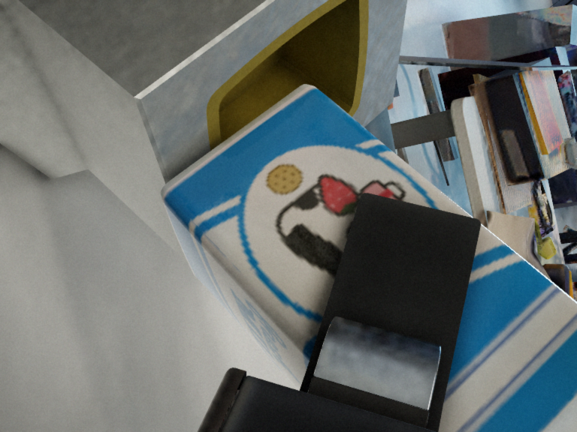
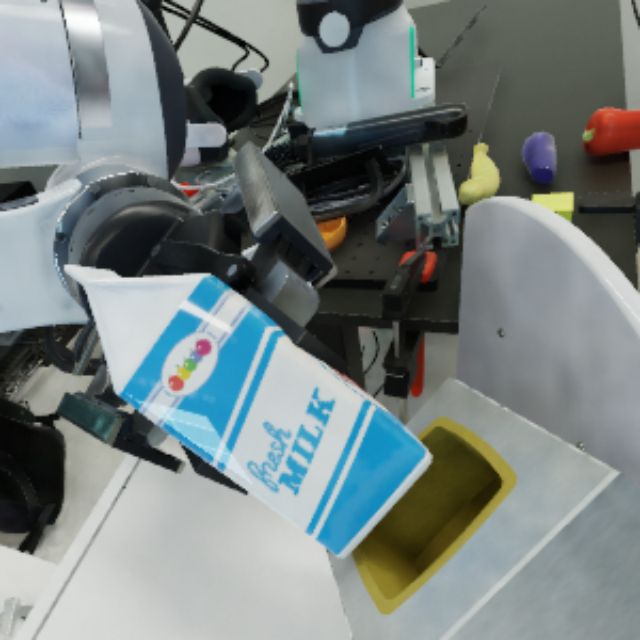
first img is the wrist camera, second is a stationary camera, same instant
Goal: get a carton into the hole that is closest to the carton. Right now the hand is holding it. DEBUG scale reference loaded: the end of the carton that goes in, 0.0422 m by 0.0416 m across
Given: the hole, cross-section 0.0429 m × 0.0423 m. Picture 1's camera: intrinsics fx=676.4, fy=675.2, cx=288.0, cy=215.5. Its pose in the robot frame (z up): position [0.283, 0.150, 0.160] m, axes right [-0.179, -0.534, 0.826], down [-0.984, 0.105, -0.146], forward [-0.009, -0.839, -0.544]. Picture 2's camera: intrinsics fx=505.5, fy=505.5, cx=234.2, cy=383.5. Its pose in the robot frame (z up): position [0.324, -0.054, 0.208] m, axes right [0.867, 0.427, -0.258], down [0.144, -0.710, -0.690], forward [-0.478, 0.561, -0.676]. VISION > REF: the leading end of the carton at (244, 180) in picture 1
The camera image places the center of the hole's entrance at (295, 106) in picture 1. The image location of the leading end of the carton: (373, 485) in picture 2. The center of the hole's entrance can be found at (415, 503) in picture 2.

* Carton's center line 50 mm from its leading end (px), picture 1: (409, 340)
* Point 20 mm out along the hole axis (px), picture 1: (362, 156)
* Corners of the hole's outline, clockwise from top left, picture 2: (439, 418), (514, 480), (385, 612), (347, 519)
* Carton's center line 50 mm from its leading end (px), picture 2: (243, 386)
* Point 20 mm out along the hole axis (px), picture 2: (358, 461)
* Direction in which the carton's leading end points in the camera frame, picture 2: [0.79, 0.60, 0.07]
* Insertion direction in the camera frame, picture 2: [0.79, 0.59, 0.14]
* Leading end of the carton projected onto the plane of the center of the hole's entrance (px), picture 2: (379, 489)
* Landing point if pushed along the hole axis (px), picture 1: (236, 174)
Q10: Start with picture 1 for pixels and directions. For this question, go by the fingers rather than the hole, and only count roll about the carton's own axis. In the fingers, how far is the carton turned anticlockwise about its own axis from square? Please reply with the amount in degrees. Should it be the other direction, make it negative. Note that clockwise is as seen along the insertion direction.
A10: -1
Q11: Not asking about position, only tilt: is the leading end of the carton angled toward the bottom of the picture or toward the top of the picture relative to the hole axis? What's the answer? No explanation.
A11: Up
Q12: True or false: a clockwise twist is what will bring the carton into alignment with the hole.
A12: True
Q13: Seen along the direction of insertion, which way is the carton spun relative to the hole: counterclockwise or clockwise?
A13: It's spun counterclockwise.
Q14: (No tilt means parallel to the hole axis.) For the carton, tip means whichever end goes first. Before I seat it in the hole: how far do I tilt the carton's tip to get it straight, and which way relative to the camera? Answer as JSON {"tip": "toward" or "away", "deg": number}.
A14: {"tip": "toward", "deg": 2}
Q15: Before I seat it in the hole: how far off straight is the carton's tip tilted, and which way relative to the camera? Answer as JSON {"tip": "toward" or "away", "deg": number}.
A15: {"tip": "away", "deg": 2}
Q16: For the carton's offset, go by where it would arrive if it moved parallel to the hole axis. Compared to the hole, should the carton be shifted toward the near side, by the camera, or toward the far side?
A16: Toward the far side, 2.2 mm.
